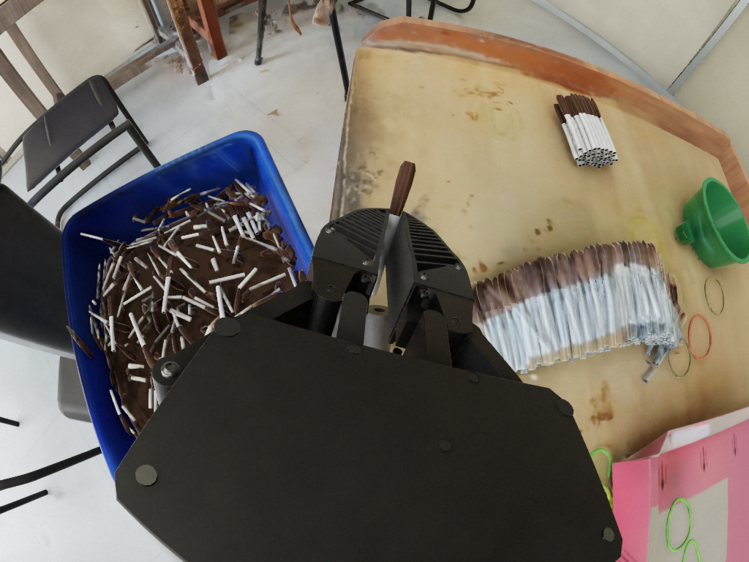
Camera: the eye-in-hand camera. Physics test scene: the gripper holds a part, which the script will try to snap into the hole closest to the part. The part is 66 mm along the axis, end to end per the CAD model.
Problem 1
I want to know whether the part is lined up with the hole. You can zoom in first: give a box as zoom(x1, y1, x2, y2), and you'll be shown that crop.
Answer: zoom(300, 210, 410, 320)
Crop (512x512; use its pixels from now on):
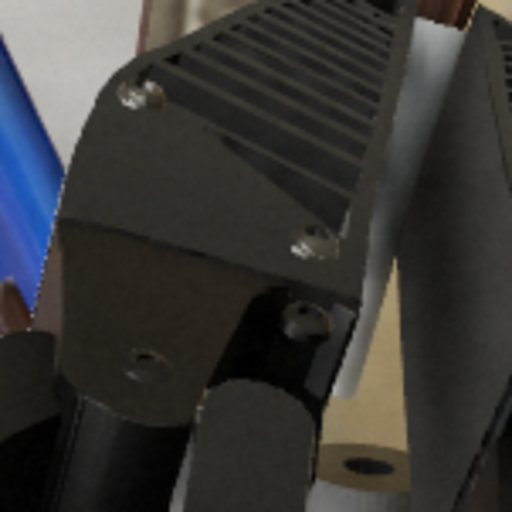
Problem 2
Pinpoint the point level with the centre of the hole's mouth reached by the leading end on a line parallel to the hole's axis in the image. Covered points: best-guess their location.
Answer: (325, 471)
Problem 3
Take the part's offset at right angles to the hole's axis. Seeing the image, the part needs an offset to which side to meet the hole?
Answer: The right
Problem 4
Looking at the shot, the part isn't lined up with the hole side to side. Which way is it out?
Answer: Left
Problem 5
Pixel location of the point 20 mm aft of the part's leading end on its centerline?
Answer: (385, 210)
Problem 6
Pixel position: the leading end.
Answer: (334, 390)
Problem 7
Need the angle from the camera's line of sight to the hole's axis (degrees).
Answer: 71.8
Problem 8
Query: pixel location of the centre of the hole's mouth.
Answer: (368, 466)
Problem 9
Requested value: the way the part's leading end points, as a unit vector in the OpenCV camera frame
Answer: [-0.26, 0.93, 0.24]
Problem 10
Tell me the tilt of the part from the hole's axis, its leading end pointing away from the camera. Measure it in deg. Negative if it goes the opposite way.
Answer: 0.5
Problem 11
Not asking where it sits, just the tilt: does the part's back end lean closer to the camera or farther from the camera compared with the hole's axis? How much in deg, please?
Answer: 0.5 degrees closer
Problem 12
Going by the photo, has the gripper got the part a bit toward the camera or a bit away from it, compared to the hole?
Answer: A bit toward the camera, 3.5 mm.
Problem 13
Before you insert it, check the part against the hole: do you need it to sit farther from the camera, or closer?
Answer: Farther
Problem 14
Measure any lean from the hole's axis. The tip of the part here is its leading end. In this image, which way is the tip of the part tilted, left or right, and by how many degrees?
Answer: Left, 8.8 degrees
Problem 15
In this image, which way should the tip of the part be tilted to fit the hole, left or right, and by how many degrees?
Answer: Right, 8.8 degrees
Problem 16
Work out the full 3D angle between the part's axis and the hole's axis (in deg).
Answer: 8.8
